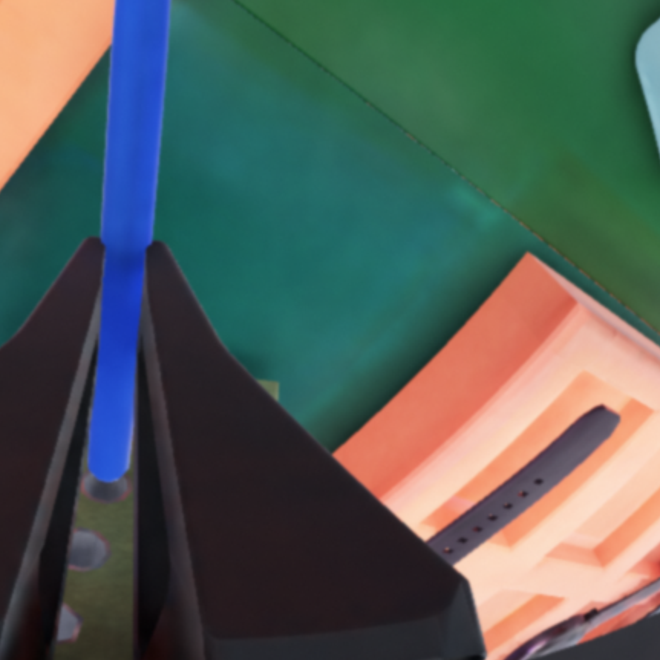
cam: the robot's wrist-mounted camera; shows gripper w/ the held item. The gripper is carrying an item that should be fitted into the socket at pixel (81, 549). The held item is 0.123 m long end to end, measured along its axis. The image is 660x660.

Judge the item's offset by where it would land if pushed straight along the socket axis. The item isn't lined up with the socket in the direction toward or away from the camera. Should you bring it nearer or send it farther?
Nearer

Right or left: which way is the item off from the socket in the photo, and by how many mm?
Right, 3 mm

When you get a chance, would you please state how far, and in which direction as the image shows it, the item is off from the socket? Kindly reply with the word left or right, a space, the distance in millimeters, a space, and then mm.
right 3 mm

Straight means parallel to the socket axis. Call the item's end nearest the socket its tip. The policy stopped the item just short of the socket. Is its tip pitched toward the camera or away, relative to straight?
Its tip is pitched away from the camera.

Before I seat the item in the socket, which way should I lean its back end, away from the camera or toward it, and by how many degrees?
Away from the camera, by 2 degrees.

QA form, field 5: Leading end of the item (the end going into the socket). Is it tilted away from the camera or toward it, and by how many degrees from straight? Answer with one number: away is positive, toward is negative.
2°
